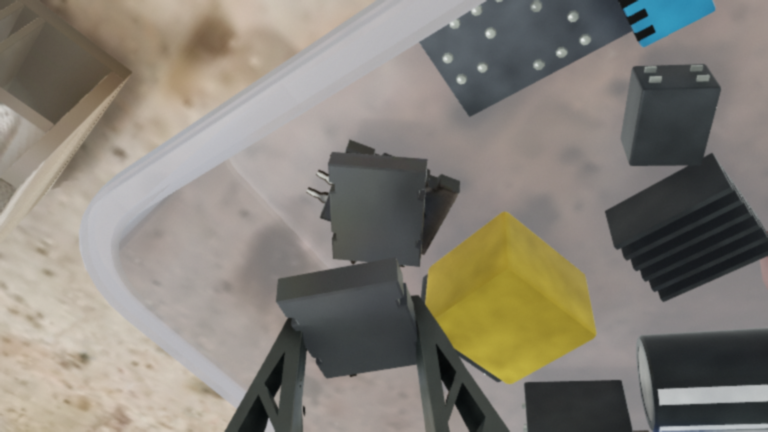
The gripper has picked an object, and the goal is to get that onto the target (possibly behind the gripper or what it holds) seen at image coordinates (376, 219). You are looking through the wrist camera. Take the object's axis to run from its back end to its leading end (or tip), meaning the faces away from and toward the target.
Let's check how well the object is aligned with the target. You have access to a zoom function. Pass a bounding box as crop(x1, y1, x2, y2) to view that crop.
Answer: crop(170, 42, 560, 432)
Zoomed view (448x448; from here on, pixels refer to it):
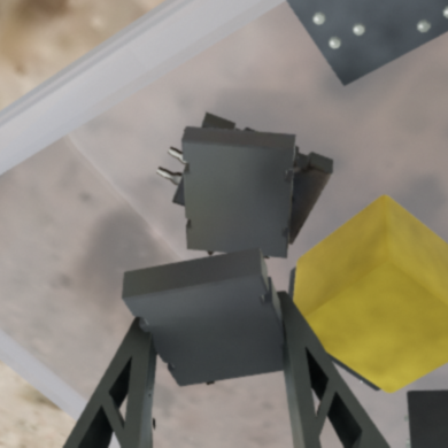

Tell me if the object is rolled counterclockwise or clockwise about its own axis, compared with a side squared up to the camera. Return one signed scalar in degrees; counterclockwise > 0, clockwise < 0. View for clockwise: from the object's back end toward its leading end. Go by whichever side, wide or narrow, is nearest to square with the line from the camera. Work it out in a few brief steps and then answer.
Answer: Across its leading end, its midline runs from [154, 319] to [279, 297]
Square to the camera, that would run from [150, 309] to [280, 307]
So it's rolled about 15° counterclockwise
Answer: 15

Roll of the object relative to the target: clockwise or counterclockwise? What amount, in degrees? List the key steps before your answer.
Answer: Across its leading end, its midline runs from [154, 319] to [279, 297]
Matched to the target, that would run from [150, 310] to [280, 307]
So it's rolled about 14° counterclockwise
Answer: Counterclockwise, 14°

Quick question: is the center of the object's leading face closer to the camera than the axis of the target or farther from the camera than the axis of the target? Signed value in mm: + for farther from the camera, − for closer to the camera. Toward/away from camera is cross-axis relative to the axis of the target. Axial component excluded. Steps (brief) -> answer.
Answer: Leading end at [215, 308], target at [237, 203]
Gap along the axis ≈ 27.7 mm
Pushed straight on, it lands at [238, 196]
Its miss has a component of 6.8 px closer to the camera
Scale that way ≈ 4.3 px/mm
Offset = 6.8 / 4.3 = 1.6 mm
Answer: -1.6

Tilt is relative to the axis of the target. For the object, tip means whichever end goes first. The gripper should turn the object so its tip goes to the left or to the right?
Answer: So the tip goes to the right.

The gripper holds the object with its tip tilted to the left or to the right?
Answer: The tip is tilted to the left.

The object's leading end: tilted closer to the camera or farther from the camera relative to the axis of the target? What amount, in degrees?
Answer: Closer, 8°

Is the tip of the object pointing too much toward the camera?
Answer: Yes

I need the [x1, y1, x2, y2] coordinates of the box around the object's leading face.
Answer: [124, 245, 295, 360]

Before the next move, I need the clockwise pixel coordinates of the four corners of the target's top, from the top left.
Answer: [180, 140], [295, 148], [287, 260], [186, 250]

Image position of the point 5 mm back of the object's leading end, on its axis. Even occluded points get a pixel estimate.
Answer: [216, 337]

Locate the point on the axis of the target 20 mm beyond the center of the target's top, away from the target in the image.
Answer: [221, 280]

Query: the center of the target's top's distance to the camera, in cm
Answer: 13.1 cm

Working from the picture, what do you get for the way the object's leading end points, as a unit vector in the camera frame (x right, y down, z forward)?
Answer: [-0.04, -0.73, 0.68]
